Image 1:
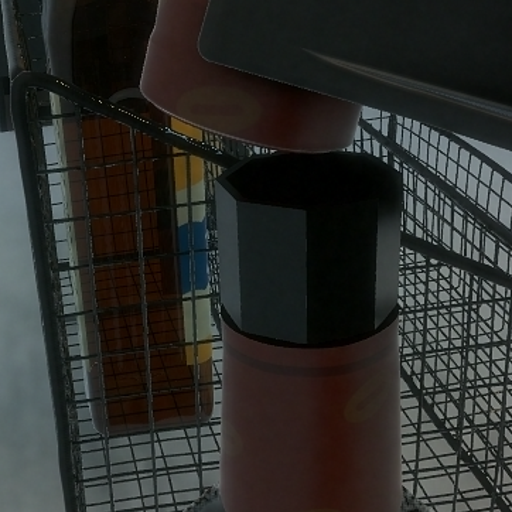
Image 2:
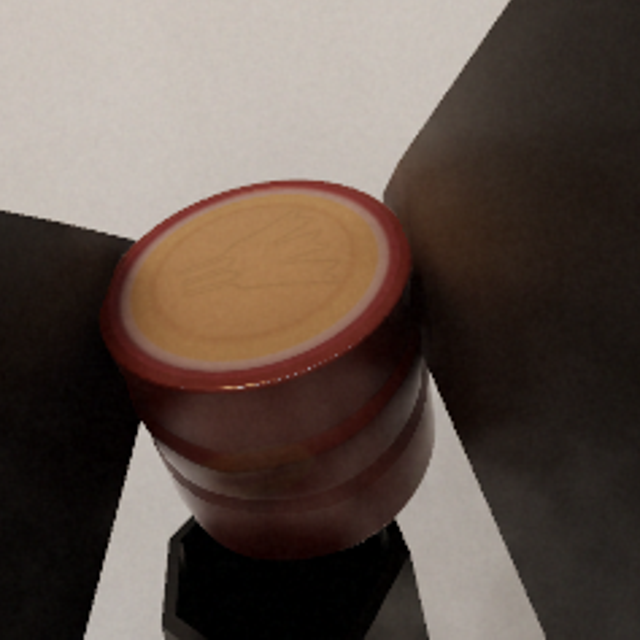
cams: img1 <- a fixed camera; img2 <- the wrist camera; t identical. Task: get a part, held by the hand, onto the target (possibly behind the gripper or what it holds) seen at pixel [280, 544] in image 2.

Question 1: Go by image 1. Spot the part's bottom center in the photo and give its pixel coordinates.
[242, 121]

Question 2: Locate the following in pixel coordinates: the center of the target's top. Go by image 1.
[307, 176]

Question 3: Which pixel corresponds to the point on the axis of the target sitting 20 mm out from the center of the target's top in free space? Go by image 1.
[306, 37]

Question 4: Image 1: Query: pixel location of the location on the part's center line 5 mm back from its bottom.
[252, 88]

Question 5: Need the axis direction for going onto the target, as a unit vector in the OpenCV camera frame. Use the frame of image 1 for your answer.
[0.08, 0.89, 0.45]

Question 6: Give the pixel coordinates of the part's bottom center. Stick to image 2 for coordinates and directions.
[299, 420]

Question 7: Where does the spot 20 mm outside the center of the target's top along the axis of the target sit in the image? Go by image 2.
[237, 373]

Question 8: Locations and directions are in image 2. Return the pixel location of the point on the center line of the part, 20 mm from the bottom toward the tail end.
[260, 293]

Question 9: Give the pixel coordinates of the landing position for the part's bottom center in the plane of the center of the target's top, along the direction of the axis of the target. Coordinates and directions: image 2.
[313, 480]

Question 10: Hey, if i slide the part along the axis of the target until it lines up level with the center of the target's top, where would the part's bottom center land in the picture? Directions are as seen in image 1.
[244, 173]

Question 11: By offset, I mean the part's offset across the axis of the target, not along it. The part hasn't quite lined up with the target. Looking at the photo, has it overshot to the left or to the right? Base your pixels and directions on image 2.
It has overshot to the right.

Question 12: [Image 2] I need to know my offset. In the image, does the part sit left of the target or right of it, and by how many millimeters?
Right of it, 5 mm

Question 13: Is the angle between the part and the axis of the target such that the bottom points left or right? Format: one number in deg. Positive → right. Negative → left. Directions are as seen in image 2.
3

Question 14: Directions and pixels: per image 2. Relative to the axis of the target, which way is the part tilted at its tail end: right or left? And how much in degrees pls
left, 3 degrees

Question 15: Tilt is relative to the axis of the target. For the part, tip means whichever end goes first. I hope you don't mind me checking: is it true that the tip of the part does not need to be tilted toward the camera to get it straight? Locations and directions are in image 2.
No

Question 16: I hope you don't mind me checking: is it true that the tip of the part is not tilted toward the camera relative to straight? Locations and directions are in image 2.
Yes

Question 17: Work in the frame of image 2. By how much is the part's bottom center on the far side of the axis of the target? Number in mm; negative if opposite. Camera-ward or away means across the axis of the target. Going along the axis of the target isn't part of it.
8

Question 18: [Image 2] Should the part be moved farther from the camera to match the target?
No
